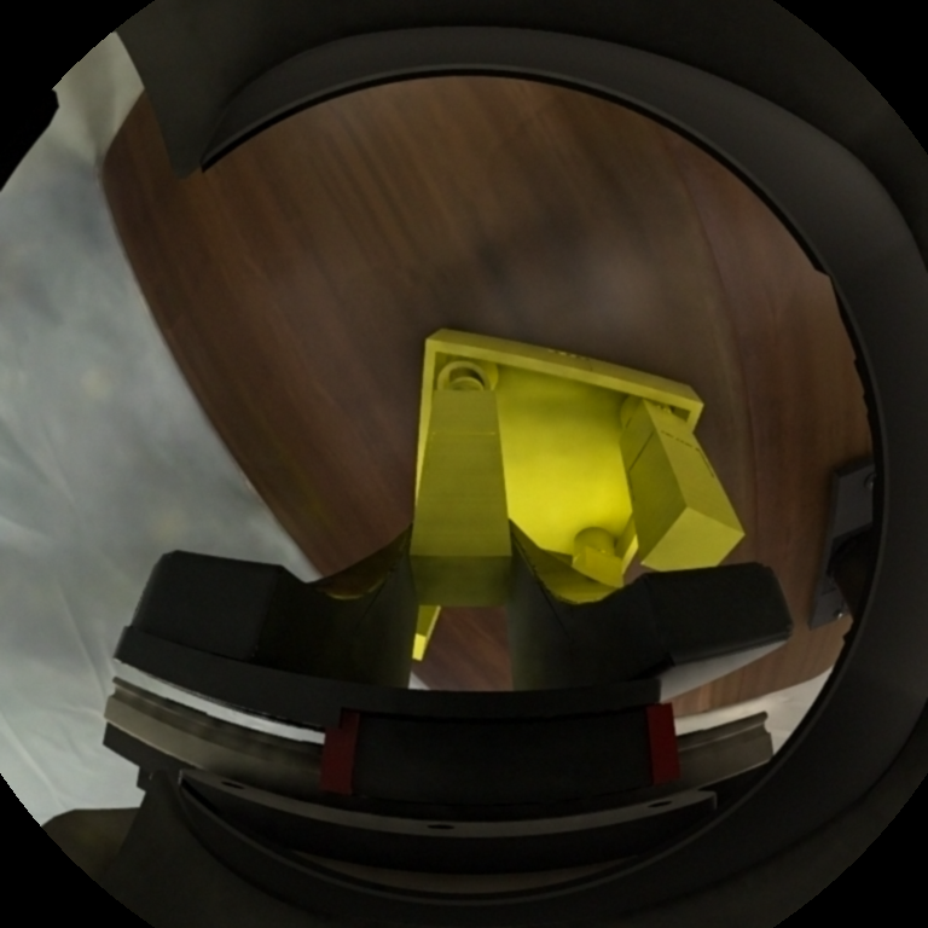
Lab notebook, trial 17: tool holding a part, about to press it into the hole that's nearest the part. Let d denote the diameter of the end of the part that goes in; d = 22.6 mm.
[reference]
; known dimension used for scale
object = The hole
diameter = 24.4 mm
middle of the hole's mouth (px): (463,387)
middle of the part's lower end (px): (465,391)
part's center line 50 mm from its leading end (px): (464,444)
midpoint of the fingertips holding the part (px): (463,514)
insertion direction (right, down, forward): [0.24, -0.51, 0.82]
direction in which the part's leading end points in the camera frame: [0.01, -0.63, 0.77]
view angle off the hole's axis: 25°
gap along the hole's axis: 5.6 mm
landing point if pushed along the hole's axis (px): (468,388)
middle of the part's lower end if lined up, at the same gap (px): (461,390)

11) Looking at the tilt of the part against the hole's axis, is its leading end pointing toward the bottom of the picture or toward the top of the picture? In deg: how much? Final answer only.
up, 7°

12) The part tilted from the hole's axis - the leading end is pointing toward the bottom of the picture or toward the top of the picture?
up

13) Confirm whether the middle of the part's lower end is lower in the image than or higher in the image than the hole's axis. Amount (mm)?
lower, 0.4 mm

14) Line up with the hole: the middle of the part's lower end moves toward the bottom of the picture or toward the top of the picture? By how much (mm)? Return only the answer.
up, 0.4 mm

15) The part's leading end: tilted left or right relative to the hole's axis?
left

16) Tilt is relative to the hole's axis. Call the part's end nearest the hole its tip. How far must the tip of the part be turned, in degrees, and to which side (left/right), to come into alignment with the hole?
13 degrees, right
